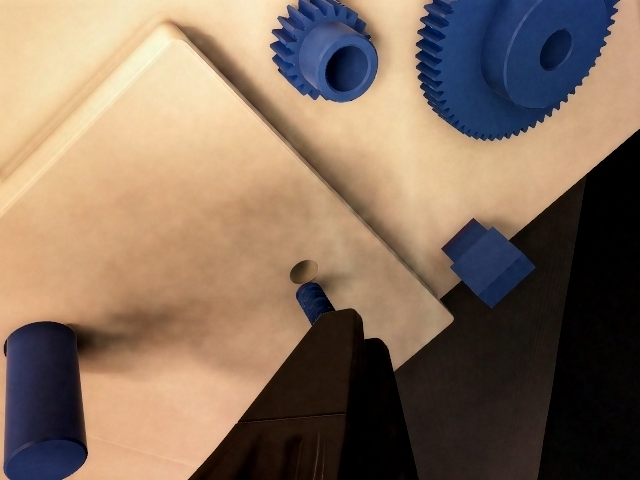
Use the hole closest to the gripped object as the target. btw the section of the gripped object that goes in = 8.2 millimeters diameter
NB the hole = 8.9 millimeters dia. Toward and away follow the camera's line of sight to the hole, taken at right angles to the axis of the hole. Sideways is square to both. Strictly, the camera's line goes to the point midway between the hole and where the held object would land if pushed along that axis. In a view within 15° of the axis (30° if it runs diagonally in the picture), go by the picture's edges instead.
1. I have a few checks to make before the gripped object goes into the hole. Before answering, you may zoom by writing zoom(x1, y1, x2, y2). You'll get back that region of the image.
zoom(250, 240, 350, 340)
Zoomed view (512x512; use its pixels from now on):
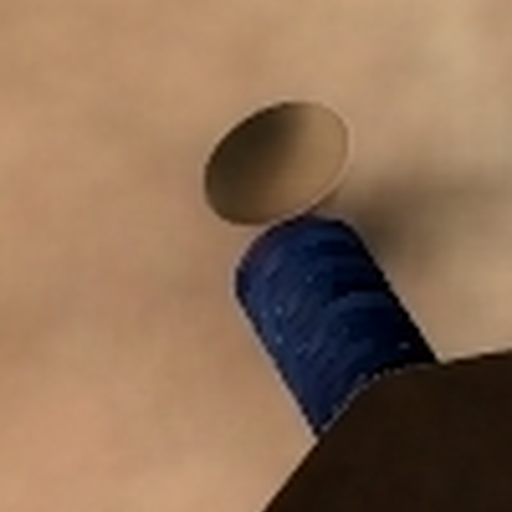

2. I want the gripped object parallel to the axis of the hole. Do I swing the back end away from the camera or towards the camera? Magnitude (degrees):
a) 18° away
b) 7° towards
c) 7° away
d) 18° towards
c

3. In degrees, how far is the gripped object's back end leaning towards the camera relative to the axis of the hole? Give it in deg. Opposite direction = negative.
7

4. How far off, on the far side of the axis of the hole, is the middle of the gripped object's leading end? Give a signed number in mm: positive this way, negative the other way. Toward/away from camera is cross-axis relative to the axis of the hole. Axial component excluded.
6

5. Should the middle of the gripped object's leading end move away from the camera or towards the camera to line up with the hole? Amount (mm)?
6 mm towards

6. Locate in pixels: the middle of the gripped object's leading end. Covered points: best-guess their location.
x=297, y=267

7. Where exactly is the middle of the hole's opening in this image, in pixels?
x=278, y=165

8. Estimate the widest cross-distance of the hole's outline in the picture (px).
155

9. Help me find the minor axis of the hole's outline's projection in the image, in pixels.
107

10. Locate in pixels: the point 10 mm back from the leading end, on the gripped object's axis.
x=357, y=367

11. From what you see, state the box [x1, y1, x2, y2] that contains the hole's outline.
[206, 104, 349, 225]

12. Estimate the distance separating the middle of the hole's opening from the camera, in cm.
16.4 cm

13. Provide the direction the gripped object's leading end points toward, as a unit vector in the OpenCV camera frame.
[-0.36, -0.49, 0.80]

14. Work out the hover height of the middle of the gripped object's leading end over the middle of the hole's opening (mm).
2

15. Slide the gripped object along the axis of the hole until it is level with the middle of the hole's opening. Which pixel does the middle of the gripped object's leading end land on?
x=285, y=247

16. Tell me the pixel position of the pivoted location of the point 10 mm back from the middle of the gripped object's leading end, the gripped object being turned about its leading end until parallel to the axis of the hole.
x=364, y=379
